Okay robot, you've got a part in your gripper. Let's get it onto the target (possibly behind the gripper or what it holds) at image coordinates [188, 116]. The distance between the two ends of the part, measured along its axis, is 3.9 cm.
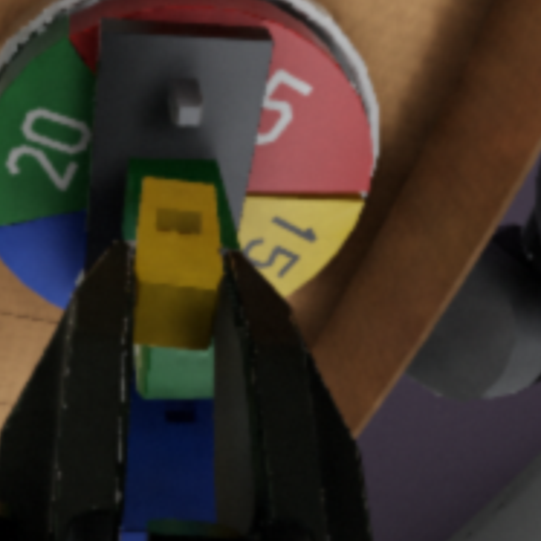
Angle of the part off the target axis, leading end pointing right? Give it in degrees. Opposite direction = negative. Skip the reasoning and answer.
4
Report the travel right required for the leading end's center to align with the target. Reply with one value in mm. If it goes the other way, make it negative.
7.0
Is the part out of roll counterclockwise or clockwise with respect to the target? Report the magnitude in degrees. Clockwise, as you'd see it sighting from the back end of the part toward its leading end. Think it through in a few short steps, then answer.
Across its leading end, its midline runs from (139, 207) to (209, 215)
Matched to the target, that would run from (139, 208) to (209, 215)
So it's rolled about 2° clockwise
Answer: clockwise, 2 degrees
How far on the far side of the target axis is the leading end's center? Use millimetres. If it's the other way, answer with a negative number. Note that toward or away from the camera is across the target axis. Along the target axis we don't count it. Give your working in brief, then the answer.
Leading end at (174, 212), target at (188, 116)
Gap along the axis ≈ 24.2 mm
Pushed straight on, it lands at (163, 146)
Its miss has a component of 24.5 px to the far side
Scale that way ≈ 3.79 px/mm
Offset = 24.5 / 3.79 = 6.5 mm
Answer: 6.5
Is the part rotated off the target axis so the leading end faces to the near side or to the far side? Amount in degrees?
far side, 13 degrees
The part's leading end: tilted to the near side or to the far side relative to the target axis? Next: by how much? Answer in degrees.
far side, 13 degrees
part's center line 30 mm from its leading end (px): (173, 289)
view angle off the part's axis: 25 degrees
